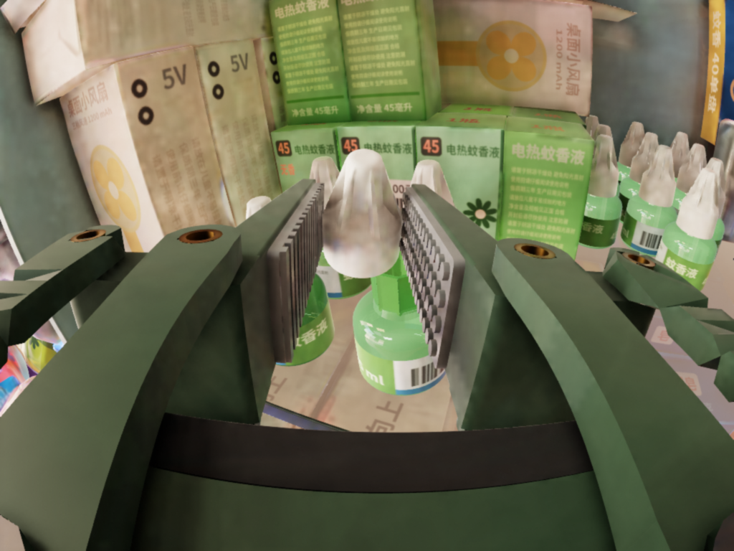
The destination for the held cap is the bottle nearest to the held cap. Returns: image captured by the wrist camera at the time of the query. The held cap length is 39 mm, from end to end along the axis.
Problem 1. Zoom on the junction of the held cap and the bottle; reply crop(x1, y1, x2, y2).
crop(230, 110, 440, 320)
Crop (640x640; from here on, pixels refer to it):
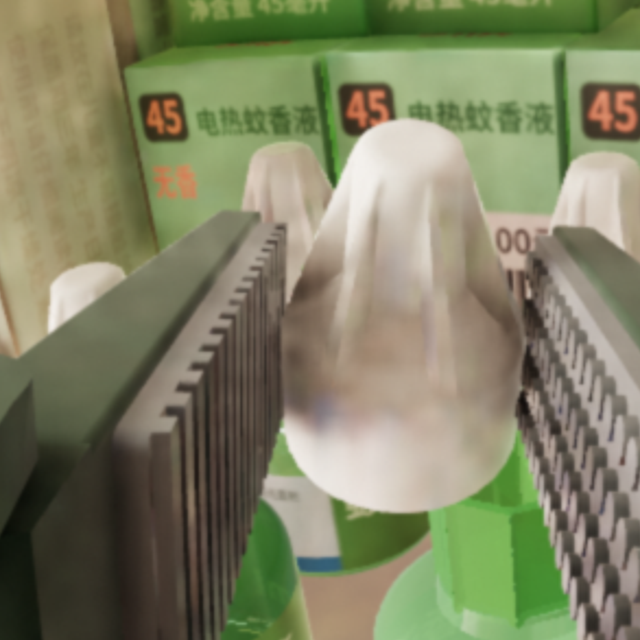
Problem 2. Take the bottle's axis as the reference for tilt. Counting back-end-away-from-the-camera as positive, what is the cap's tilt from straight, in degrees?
-20 degrees
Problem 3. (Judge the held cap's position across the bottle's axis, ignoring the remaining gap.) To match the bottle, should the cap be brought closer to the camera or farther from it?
Closer
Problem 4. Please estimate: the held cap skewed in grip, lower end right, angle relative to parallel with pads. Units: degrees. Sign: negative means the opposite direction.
+1
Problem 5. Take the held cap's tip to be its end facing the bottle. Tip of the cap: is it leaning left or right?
Left.
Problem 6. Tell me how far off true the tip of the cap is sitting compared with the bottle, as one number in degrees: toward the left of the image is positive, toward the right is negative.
7°
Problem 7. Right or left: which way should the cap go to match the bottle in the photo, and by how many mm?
Right, 12.8 mm
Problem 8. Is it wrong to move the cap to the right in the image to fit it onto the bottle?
No
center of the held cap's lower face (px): [400, 420]
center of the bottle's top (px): [514, 462]
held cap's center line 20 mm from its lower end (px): [404, 294]
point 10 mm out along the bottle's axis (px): [509, 388]
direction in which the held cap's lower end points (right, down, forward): [-0.03, 0.60, 0.80]
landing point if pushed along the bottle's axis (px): [406, 468]
